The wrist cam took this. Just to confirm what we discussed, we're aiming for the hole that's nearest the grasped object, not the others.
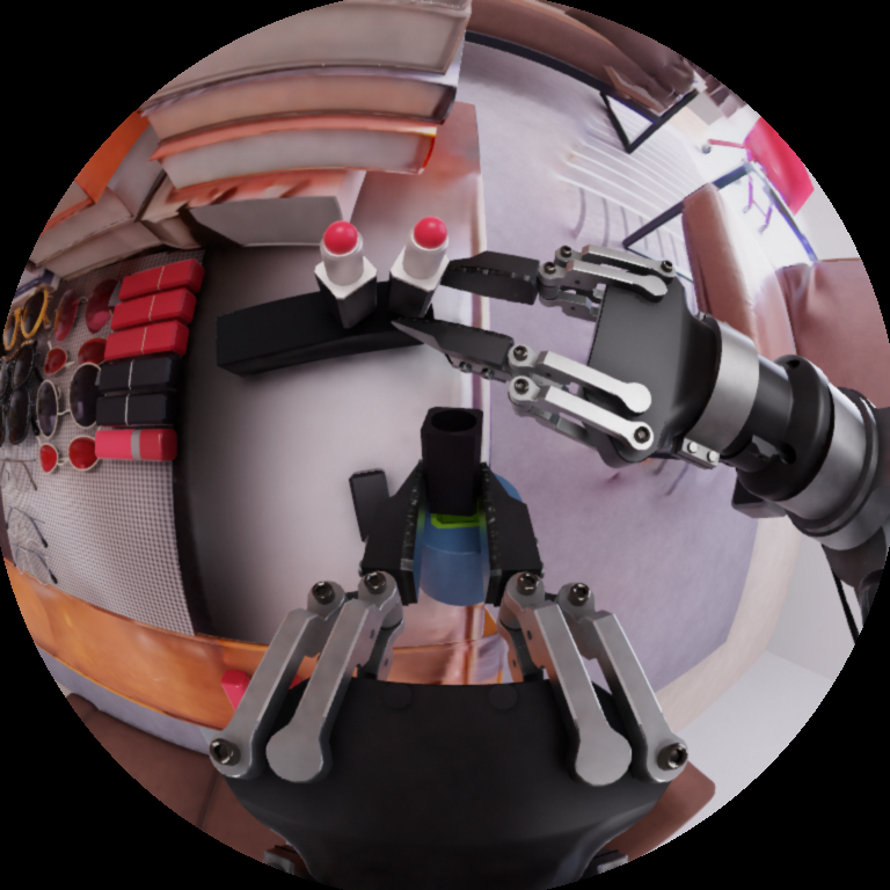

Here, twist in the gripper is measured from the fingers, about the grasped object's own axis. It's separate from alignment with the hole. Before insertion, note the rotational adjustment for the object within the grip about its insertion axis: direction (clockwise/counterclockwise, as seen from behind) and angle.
Counterclockwise, 6°

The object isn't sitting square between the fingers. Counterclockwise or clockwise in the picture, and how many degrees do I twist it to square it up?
Counterclockwise, 6°

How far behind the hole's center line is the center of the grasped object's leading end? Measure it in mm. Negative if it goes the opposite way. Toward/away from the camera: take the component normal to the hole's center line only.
0.3

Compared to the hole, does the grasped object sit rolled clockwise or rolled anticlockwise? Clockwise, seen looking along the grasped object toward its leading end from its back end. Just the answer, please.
clockwise

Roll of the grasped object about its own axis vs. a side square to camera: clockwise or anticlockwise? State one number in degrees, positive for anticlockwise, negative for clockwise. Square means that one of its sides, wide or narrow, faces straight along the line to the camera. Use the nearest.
-6
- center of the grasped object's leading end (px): (453,501)
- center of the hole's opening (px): (462,503)
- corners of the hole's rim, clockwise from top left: (435,488), (484,485), (491,521), (436,524)
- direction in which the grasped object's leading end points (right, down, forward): [0.01, 0.84, 0.54]
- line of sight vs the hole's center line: 45°
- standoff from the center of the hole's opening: 1.5 mm
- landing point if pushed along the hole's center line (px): (453,503)
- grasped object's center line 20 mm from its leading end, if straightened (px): (452,463)
